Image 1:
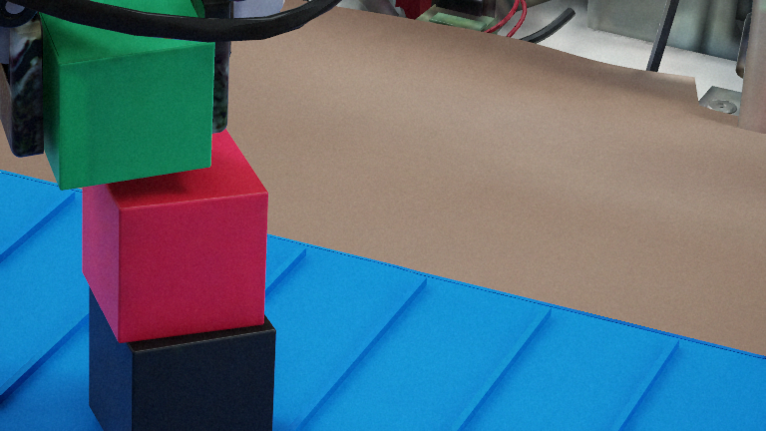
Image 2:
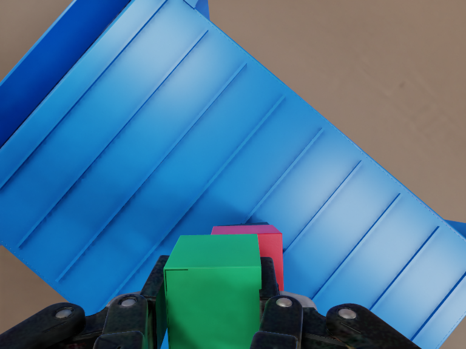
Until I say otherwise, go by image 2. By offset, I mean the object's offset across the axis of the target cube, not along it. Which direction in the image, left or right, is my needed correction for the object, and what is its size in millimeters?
Right, 13 mm

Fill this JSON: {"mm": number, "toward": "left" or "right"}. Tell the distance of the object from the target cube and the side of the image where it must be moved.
{"mm": 13, "toward": "right"}

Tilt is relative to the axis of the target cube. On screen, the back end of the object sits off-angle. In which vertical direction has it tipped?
Down

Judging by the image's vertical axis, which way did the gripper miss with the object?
Up

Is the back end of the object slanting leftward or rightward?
It slants leftward.

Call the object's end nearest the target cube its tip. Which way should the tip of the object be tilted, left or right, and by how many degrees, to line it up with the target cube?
Left, 3 degrees
